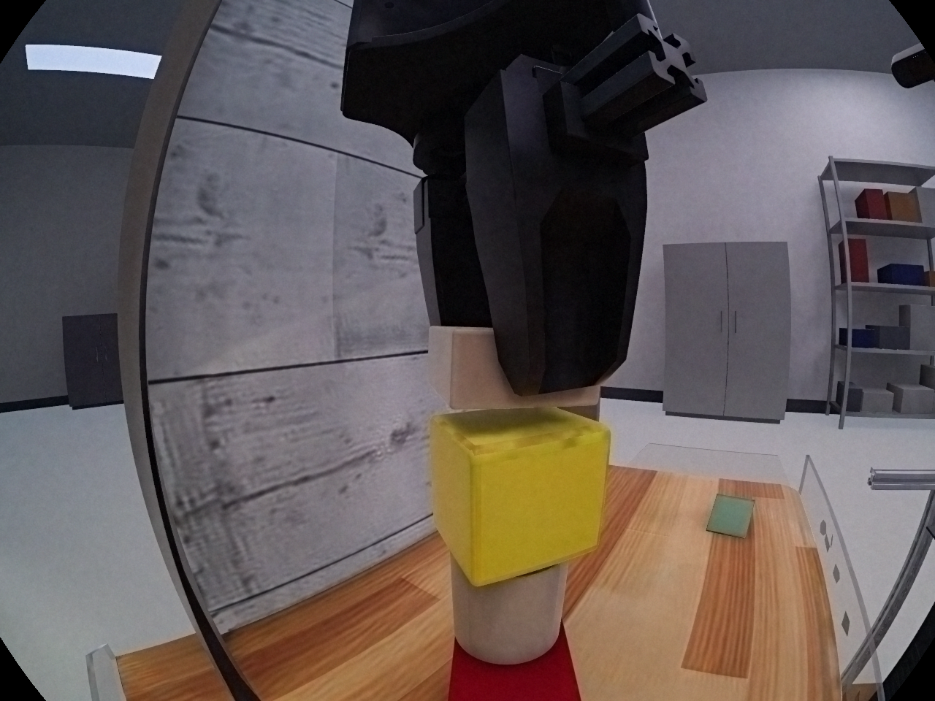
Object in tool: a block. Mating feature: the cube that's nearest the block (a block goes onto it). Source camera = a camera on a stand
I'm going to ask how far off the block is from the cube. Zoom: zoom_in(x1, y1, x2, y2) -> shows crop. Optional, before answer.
zoom_in(340, 150, 720, 530)
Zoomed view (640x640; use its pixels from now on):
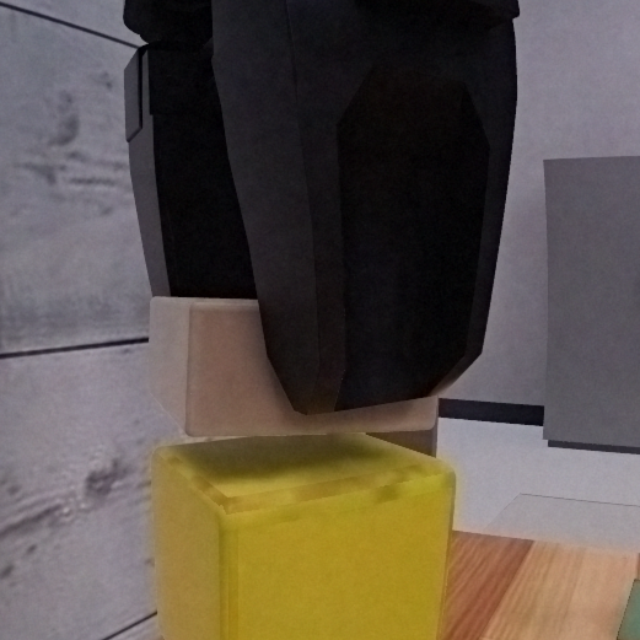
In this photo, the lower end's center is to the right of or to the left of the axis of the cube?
left
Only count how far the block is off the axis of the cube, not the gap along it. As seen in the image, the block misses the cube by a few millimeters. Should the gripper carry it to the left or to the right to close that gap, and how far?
To the right, 2 mm
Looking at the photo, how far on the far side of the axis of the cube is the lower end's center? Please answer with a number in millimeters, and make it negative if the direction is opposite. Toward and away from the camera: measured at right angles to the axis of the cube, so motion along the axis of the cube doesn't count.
4
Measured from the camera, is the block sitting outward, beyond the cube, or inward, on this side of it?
Outward
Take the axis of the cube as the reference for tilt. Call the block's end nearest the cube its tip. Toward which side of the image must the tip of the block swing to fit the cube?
Right
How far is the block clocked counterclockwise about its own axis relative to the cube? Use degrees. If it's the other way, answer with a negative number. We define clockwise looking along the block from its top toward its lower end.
-6
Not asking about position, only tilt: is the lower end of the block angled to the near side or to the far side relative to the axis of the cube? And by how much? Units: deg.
1° to the near side
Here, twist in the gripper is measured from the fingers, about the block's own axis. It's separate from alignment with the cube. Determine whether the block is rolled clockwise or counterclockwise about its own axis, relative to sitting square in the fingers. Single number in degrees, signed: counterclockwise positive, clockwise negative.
-6
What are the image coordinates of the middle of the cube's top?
[295, 452]
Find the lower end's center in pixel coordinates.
[276, 411]
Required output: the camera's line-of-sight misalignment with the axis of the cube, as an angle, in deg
75
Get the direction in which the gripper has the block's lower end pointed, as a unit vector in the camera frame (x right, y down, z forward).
[-0.04, 1.00, 0.06]
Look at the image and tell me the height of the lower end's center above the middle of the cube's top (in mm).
4
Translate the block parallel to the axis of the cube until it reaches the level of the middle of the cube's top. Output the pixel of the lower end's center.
[276, 444]
